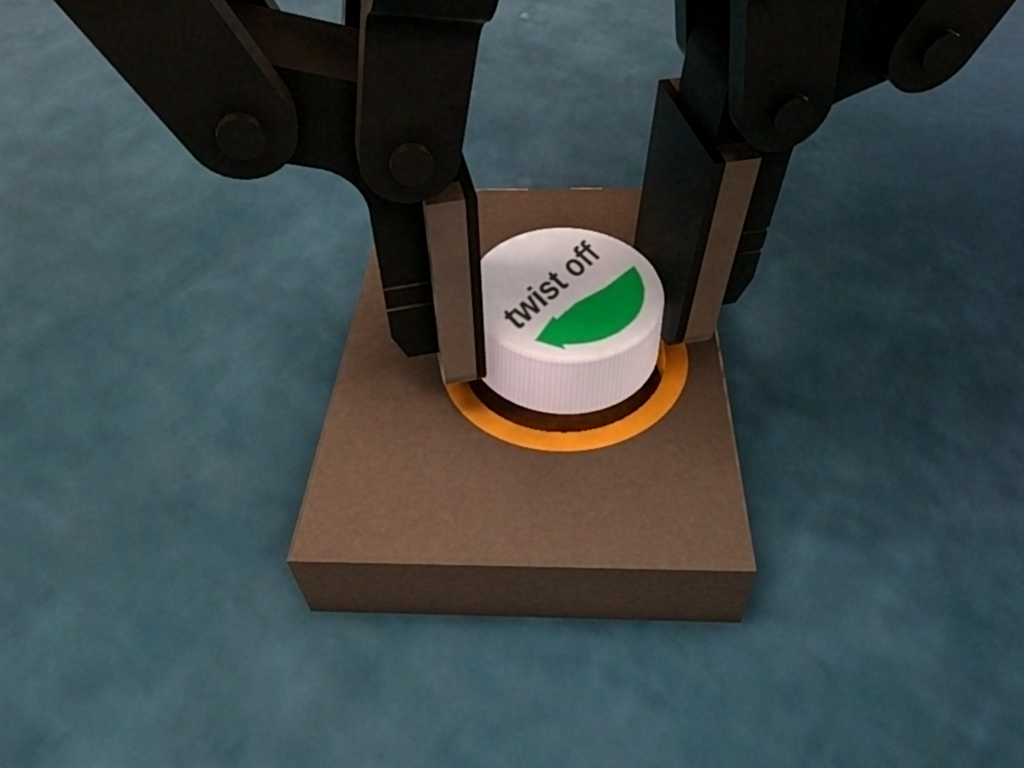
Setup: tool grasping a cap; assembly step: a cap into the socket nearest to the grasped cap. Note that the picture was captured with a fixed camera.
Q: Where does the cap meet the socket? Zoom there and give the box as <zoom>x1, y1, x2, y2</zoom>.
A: <zoom>390, 160, 780, 550</zoom>
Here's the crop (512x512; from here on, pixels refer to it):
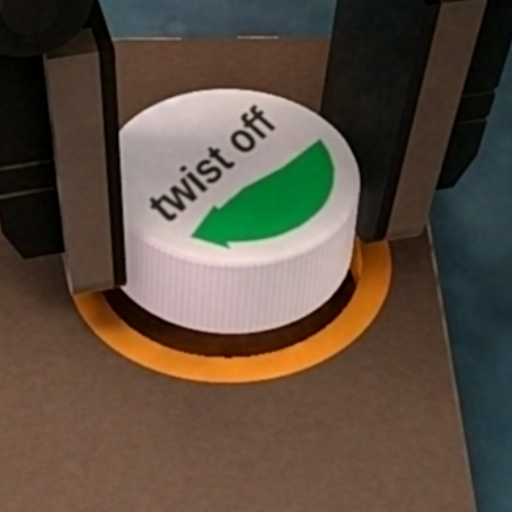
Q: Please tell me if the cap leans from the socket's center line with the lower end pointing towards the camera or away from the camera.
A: Away
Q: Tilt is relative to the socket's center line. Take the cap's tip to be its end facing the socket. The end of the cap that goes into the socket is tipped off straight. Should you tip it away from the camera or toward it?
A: toward
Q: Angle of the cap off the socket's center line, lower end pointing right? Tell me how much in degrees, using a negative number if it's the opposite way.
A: -3
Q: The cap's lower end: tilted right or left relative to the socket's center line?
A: Left
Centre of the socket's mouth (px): (227,255)
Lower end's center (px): (226,236)
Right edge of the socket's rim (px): (361,253)
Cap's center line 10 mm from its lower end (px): (230,181)
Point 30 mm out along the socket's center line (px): (225,70)
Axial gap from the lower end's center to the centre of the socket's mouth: 3.5 mm
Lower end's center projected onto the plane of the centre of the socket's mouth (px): (226,255)
